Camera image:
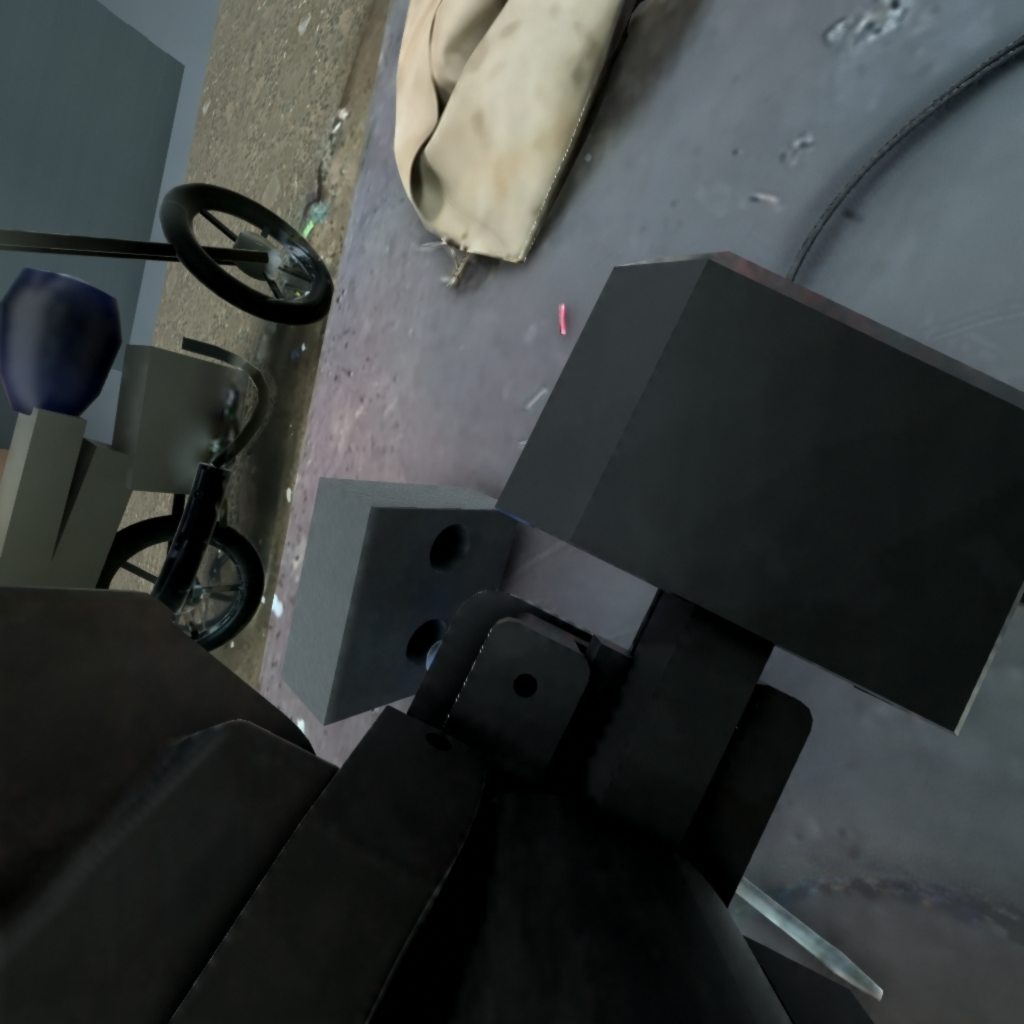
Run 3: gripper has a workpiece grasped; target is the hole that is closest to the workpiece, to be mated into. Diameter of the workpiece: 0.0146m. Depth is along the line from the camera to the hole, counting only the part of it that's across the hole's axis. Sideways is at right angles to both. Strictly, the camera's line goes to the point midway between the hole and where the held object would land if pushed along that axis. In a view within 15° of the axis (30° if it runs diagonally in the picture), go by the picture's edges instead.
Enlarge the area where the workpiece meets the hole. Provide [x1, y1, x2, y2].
[370, 590, 470, 690]
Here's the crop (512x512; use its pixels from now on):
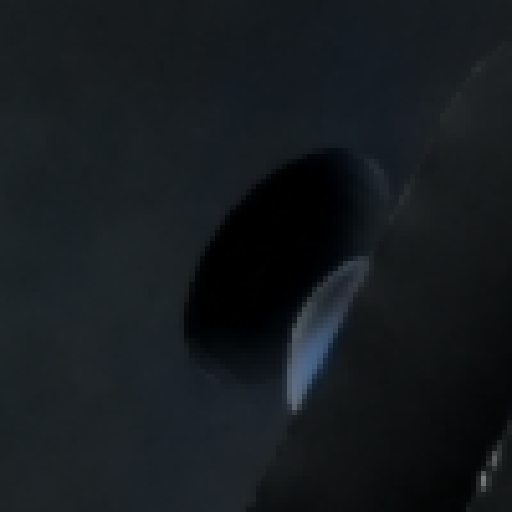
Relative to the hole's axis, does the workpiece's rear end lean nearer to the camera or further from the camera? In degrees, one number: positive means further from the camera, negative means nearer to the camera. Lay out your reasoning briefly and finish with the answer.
Leading end at (334, 310)
10 mm back along its center line: (434, 390)
If it were straight, that would be at (430, 384)
The difference has a component of 7.3 px further from the camera
At about 8.33 px/mm, that's 7.3 / 8.33 = 0.9 mm
Its rear end leans asin(0.9 / 10) = 5° that way, so its leading end points nearer to the camera
Answer: 5
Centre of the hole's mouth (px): (291, 268)
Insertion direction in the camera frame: [-0.73, -0.33, 0.60]
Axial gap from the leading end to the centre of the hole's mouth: 5.2 mm
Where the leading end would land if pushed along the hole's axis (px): (287, 274)
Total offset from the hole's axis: 0.5 mm
